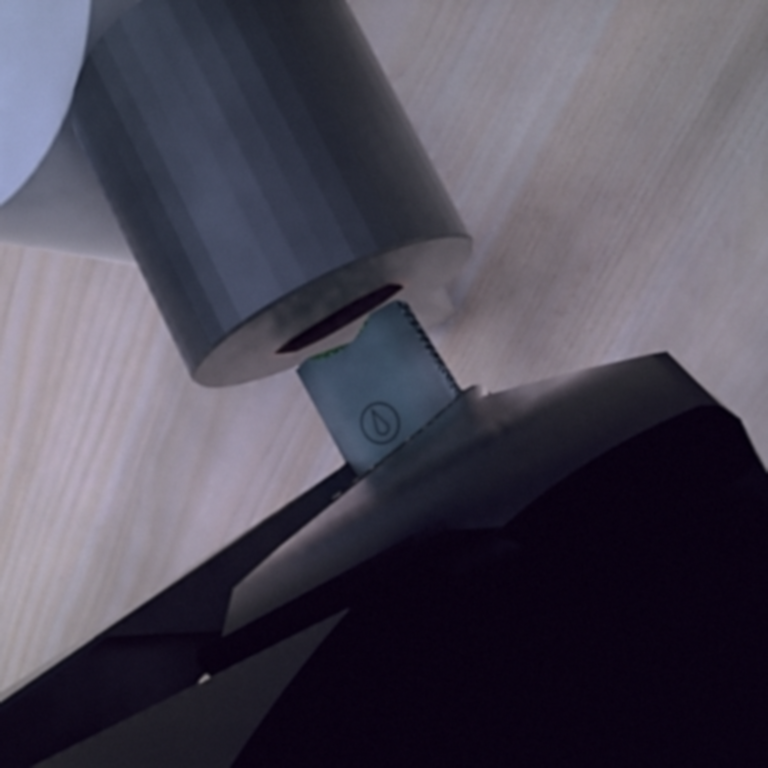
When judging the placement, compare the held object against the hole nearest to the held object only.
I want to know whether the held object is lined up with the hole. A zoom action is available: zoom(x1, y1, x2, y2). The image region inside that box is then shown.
zoom(170, 250, 410, 490)
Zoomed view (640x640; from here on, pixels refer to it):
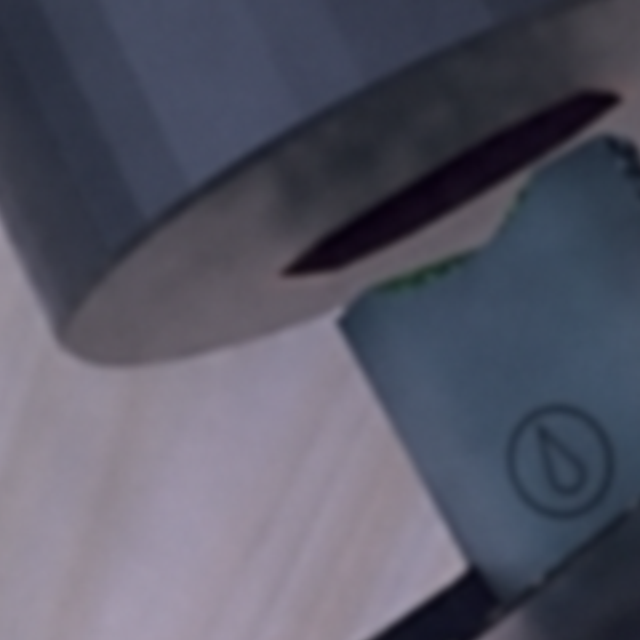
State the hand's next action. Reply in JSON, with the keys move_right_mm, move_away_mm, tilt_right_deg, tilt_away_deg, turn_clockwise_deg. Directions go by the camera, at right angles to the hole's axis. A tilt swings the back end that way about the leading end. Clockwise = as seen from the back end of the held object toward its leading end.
{"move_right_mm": -0.7, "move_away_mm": -1.1, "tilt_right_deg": -3, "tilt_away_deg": 4, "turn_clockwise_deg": 0}
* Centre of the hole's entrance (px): [450, 187]
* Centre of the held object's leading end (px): [483, 232]
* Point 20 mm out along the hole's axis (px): [580, 446]
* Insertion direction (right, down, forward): [-0.45, -0.89, 0.08]
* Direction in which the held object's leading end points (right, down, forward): [-0.50, -0.86, 0.14]
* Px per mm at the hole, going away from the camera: 3.1
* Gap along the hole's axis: 4 mm
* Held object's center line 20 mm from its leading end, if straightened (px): [613, 489]
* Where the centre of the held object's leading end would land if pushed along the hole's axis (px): [460, 186]
